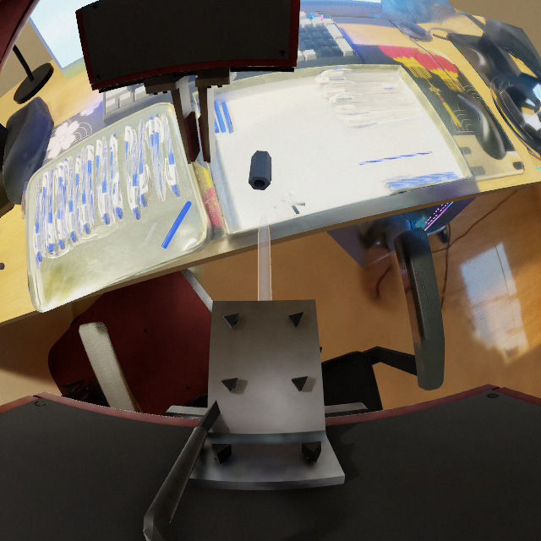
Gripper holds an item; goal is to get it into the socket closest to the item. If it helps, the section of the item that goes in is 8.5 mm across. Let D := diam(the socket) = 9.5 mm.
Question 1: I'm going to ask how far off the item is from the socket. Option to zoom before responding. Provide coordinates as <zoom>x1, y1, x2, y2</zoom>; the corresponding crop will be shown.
<zoom>220, 160, 320, 260</zoom>
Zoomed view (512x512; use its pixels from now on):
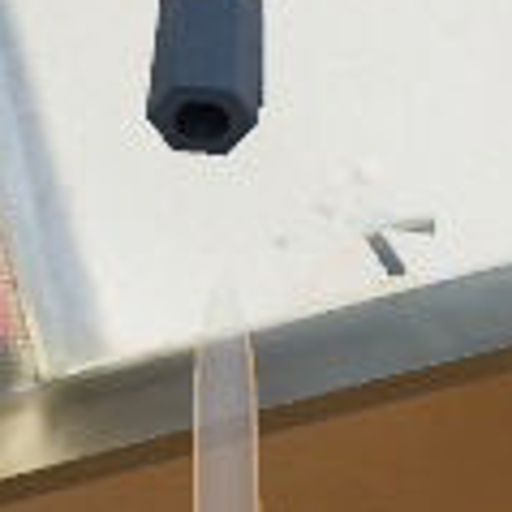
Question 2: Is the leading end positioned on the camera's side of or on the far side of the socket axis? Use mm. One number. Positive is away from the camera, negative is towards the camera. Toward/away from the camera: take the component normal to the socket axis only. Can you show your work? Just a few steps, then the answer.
Leading end at (223, 286), socket at (201, 121)
Gap along the axis ≈ 36.5 mm
Pushed straight in, it lands at (233, 113)
Its miss has a component of 9.8 px towards the camera
Scale that way ≈ 4.2 px/mm
Offset = 9.8 / 4.2 = 2.3 mm
Answer: -2.3
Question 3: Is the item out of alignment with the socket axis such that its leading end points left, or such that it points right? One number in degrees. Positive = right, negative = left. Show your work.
Leading end at (223, 286)
30 mm back along its center line: (225, 457)
If it were straight, that would be at (213, 458)
The difference has a component of 11.7 px right
At about 7.28 px/mm, that's 11.7 / 7.28 = 1.6 mm
Its rear end leans asin(1.6 / 30) = 3° that way, so its leading end points left
Answer: -3
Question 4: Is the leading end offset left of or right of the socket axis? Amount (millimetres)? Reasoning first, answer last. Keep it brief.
Leading end at (223, 286), socket at (201, 121)
Gap along the axis ≈ 36.5 mm
Pushed straight in, it lands at (233, 113)
Its miss has a component of 31.7 px right
Scale that way ≈ 6.06 px/mm
Offset = 31.7 / 6.06 = 5.2 mm
Answer: 5.2 mm right
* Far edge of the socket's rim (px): (200, 140)
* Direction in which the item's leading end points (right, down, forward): [-0.02, -0.89, 0.45]
